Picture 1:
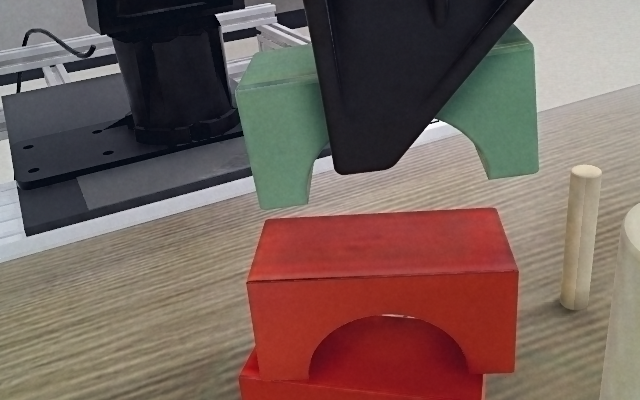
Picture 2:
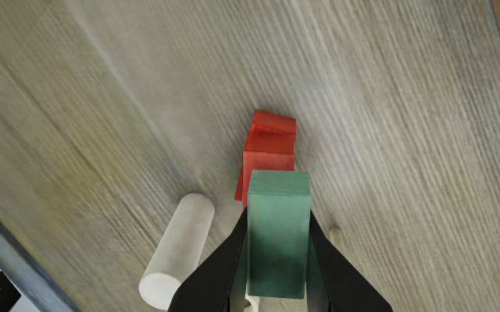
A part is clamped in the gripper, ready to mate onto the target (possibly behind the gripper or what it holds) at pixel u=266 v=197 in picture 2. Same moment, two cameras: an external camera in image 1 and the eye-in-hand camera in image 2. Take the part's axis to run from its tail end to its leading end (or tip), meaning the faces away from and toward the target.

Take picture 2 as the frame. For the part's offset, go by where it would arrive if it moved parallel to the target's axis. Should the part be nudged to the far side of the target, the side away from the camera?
No
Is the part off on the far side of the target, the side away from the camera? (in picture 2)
Yes
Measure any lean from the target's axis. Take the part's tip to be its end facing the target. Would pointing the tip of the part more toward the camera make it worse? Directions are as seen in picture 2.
No
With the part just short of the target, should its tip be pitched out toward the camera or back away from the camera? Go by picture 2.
Out toward the camera
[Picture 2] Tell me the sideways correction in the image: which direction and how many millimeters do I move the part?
Left, 8 mm
